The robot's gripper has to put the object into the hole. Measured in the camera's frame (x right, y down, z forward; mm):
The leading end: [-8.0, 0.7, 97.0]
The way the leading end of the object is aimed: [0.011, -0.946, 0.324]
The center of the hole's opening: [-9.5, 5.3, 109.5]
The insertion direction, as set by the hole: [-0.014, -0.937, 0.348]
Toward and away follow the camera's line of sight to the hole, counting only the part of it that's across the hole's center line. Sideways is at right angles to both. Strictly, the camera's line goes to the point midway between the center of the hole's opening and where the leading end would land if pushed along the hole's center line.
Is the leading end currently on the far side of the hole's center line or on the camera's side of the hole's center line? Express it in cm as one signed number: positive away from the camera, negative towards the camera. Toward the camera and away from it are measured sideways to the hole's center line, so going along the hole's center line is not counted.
-1.3

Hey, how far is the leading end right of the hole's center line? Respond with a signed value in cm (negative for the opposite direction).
0.0

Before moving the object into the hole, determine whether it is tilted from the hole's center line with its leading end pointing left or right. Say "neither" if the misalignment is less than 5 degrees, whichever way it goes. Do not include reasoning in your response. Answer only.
neither

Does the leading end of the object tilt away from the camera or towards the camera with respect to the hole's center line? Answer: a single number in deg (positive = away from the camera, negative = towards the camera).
-2
